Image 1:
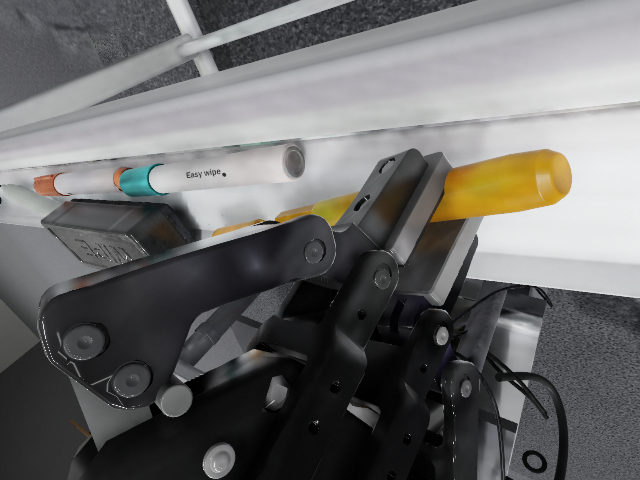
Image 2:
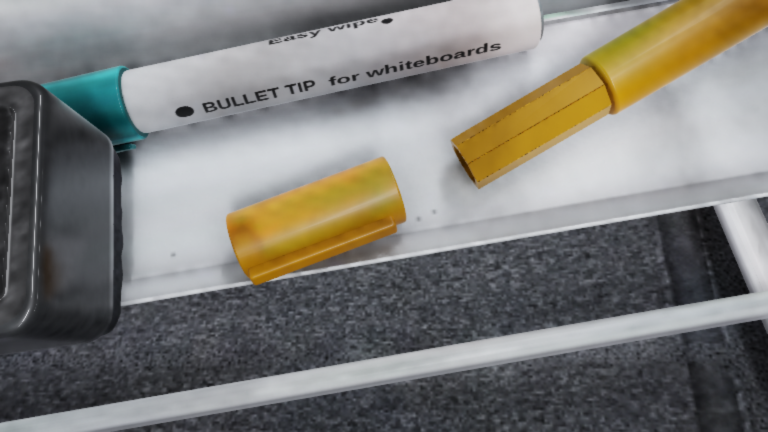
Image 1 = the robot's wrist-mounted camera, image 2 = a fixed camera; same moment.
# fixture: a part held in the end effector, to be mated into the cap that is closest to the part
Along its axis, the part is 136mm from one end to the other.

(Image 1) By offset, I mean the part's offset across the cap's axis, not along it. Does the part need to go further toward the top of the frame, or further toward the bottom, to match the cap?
Further toward the bottom
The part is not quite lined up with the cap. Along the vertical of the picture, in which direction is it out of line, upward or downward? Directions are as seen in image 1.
Upward
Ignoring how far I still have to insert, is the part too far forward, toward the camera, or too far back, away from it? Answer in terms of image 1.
It's too far back.
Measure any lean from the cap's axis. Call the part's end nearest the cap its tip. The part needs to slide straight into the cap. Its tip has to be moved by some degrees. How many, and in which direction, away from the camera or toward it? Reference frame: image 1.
13 degrees, toward the camera.
